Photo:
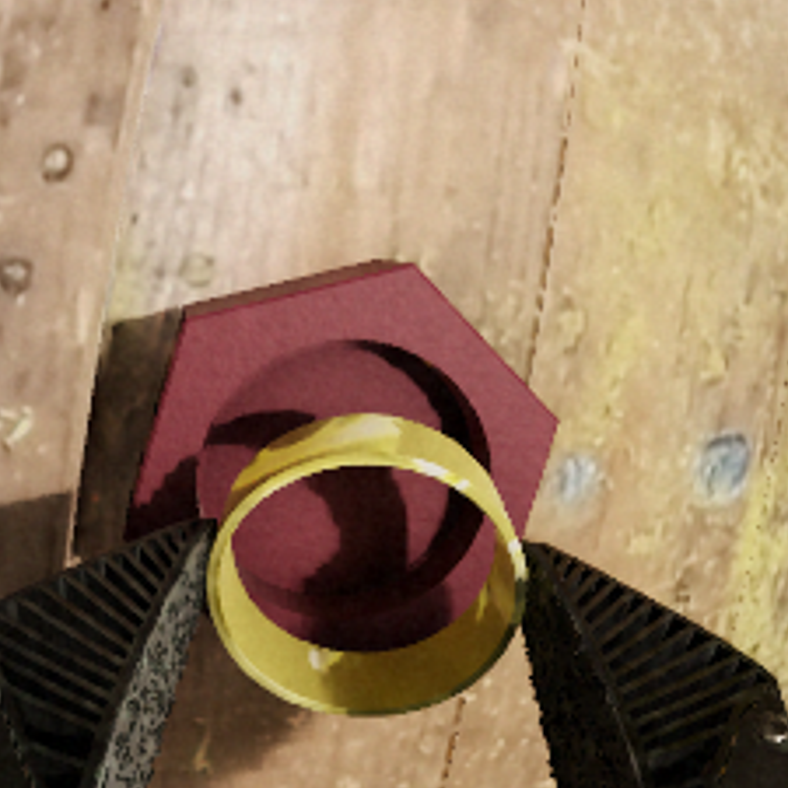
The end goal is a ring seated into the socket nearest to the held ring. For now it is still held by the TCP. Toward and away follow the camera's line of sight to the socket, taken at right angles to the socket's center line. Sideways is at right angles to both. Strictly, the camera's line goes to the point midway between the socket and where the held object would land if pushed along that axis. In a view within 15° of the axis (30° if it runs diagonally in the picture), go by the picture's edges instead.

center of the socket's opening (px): (348, 484)
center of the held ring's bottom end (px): (363, 543)
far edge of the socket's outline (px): (422, 596)
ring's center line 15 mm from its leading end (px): (366, 582)
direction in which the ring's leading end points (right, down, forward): [-0.02, -0.05, 1.00]
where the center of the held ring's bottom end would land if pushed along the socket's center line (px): (353, 527)
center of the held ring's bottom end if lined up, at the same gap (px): (358, 498)

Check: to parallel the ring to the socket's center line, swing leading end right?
no

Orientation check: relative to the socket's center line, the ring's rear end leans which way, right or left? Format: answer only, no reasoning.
left

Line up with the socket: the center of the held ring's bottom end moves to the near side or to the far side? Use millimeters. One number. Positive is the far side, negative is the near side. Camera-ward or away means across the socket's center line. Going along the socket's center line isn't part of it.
-8.0
